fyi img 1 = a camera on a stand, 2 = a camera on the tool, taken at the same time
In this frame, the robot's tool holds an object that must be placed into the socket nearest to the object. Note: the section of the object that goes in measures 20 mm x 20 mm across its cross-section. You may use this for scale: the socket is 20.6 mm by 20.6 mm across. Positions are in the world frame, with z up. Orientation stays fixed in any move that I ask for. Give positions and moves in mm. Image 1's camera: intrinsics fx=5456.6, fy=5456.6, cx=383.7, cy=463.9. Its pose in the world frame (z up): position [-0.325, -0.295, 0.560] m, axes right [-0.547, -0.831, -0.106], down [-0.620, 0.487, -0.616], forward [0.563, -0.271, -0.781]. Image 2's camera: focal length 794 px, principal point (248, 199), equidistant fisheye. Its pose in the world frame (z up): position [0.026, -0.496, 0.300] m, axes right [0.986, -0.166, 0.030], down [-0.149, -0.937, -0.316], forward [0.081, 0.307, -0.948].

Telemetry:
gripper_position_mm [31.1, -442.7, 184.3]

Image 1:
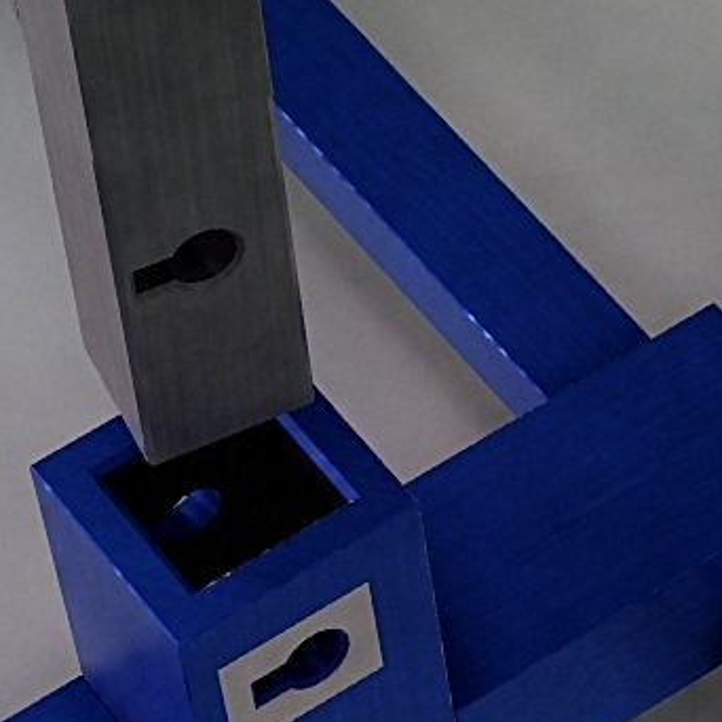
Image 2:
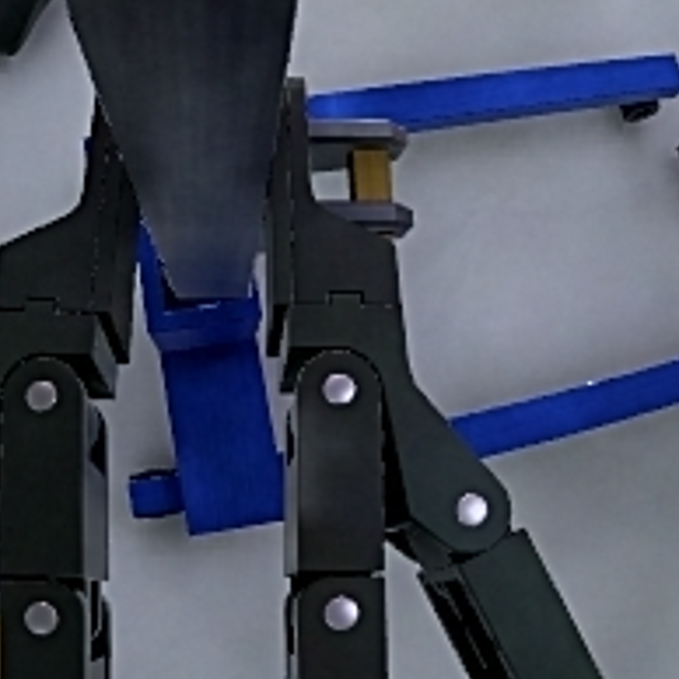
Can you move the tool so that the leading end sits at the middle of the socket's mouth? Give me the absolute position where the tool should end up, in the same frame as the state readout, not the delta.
[26.7, -440.8, 170.8]
